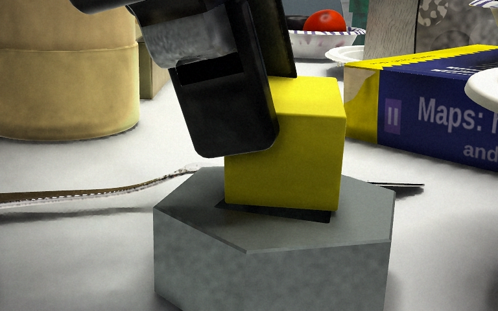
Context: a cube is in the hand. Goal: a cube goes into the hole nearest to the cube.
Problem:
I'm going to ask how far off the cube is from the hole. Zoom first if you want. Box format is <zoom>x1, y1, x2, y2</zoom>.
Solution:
<zoom>170, 60, 420, 310</zoom>
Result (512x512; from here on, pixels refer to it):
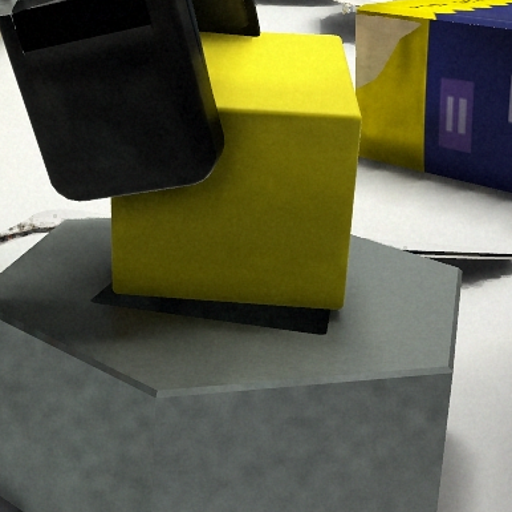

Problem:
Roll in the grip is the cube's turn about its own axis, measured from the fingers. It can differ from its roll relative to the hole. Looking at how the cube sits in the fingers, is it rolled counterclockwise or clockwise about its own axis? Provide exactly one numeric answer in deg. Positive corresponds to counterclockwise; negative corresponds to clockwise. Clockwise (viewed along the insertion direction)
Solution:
+8

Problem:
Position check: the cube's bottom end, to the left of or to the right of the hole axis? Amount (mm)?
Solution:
right, 1 mm

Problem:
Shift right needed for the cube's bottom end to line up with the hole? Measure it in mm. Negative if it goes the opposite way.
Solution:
-1

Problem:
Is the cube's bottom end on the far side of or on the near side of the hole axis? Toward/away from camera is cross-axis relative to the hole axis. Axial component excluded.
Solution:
far side

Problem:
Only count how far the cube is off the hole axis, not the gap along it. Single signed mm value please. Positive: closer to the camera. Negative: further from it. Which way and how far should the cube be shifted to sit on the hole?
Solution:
3

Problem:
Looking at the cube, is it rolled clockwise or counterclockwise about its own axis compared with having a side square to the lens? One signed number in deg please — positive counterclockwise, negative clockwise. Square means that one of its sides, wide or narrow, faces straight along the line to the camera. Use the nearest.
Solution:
-3

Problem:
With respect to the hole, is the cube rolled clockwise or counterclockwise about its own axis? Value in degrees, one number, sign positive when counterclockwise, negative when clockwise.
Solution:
+9

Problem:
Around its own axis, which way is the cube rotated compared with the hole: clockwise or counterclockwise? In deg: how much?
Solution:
counterclockwise, 9 deg

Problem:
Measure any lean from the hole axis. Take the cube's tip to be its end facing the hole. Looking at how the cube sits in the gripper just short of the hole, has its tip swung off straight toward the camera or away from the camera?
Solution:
Its tip has swung 12° away from the camera.

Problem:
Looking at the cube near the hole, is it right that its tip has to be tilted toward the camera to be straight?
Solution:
Yes
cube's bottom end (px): [233, 250]
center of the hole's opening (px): [227, 281]
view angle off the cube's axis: 58 deg
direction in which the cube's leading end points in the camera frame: [0.00, 0.88, 0.48]
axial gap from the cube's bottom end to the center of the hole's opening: 4 mm
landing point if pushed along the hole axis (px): [231, 274]
